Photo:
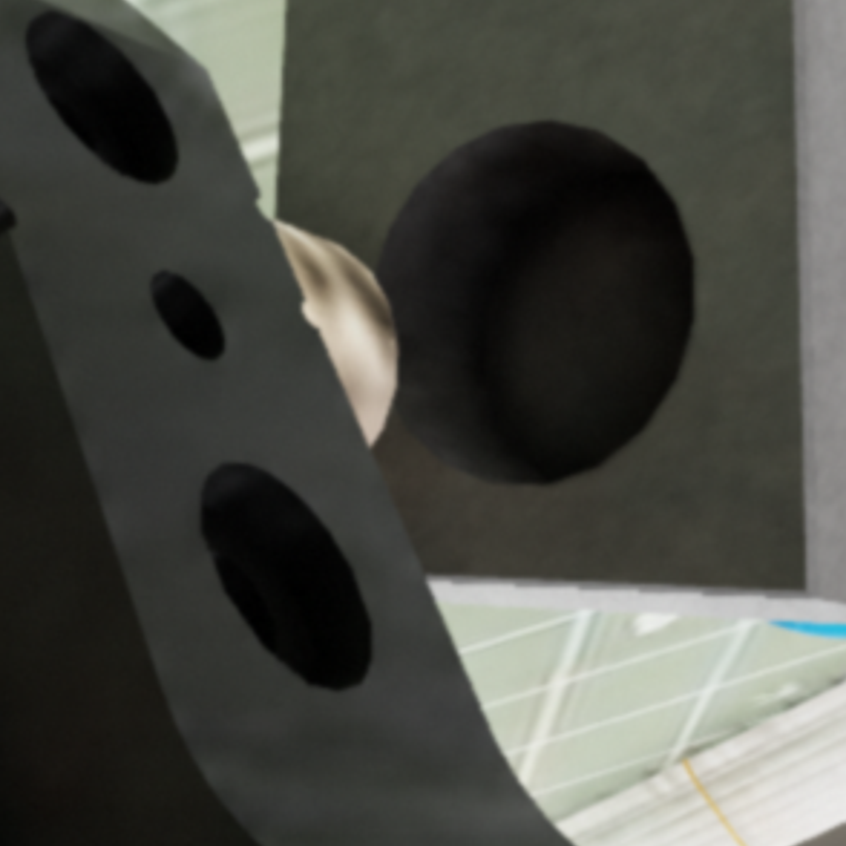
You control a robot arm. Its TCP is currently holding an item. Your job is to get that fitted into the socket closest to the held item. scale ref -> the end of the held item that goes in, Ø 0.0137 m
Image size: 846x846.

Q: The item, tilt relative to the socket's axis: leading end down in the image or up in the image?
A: down

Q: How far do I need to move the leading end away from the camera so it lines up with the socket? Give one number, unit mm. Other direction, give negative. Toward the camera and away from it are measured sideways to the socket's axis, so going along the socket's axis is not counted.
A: -8.1

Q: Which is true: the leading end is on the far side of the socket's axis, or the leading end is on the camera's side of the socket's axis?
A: far side

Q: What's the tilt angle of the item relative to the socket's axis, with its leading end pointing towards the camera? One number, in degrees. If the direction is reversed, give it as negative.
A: 0

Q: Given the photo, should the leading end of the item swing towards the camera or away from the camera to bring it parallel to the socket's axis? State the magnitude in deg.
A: 0°
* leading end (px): (292, 371)
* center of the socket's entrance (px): (523, 299)
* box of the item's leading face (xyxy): [188, 240, 404, 506]
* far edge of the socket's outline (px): (377, 260)
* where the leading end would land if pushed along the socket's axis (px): (361, 389)
